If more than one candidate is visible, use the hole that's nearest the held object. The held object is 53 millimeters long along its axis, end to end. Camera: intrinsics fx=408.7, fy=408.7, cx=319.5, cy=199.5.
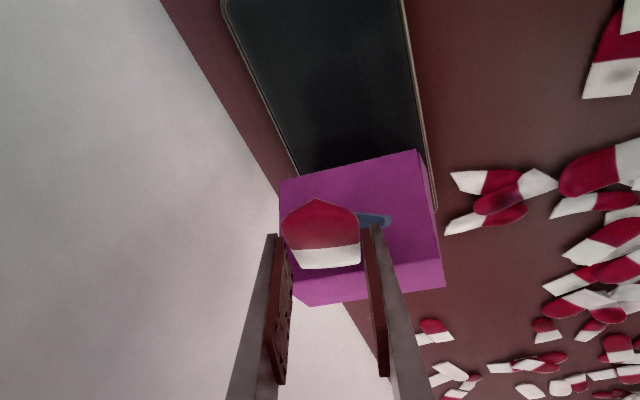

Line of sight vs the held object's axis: 18 deg
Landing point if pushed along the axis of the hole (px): [334, 266]
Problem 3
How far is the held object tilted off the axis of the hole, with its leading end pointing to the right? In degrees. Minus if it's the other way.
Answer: -12
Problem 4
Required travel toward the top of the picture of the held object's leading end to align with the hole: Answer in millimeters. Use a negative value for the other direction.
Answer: 18.4
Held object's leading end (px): [330, 262]
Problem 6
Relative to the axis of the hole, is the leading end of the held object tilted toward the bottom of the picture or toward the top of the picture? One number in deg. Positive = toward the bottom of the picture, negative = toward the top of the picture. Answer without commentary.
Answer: -3
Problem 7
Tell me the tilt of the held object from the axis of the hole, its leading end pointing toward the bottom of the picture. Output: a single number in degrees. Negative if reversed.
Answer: -3
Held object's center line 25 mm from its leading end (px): [324, 240]
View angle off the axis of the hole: 29 deg
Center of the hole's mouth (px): [351, 223]
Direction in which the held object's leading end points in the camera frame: [0.11, 0.44, 0.89]
